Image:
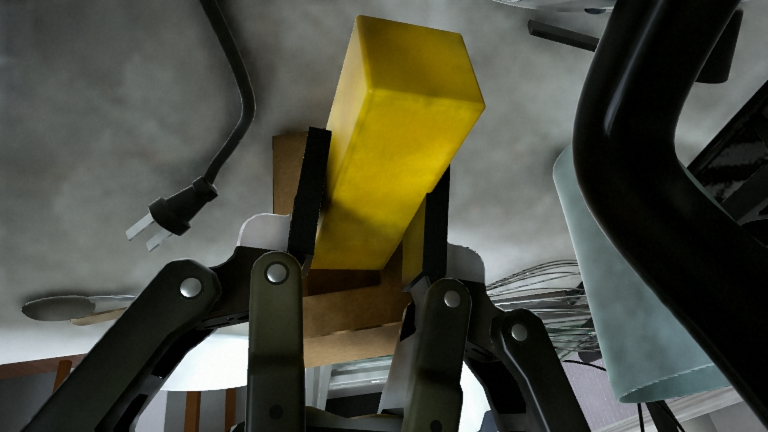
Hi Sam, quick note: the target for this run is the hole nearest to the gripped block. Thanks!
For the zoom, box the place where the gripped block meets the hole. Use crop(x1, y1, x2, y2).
crop(100, 0, 490, 390)
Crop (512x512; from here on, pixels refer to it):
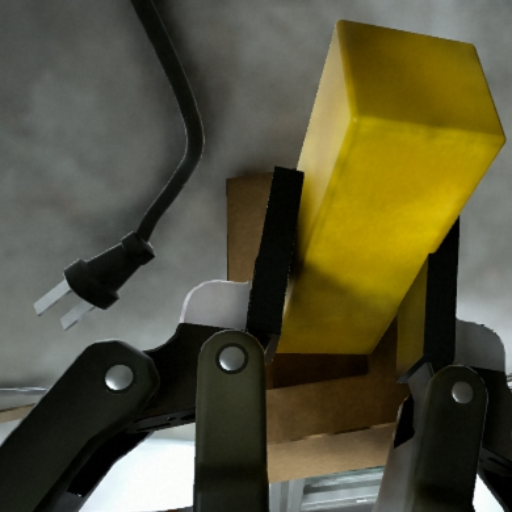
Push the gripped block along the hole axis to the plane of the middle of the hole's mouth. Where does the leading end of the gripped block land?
(323, 328)
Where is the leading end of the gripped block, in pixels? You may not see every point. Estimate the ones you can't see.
(319, 312)
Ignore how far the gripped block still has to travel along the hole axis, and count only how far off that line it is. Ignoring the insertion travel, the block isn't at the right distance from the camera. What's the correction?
Bring it closer to the camera.
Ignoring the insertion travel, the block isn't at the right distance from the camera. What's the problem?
It's too far from the camera.
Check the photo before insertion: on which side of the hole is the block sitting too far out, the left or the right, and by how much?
The right, 4.4 mm
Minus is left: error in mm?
4.4 mm
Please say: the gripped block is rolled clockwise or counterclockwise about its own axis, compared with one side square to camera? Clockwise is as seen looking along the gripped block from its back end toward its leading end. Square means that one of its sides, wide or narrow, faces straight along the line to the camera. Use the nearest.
Counterclockwise
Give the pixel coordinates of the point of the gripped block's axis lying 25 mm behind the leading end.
(340, 262)
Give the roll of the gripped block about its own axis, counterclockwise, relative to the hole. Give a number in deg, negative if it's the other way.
0
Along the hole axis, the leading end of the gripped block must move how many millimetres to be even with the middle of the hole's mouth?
9.4 mm
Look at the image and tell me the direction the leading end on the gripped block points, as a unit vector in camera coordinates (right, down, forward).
[-0.29, 0.54, 0.79]
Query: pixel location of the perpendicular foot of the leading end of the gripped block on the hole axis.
(305, 320)
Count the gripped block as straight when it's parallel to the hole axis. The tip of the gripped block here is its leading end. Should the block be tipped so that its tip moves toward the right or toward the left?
Its tip should move toward the right.
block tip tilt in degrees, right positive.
-20
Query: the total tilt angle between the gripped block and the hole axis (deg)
21
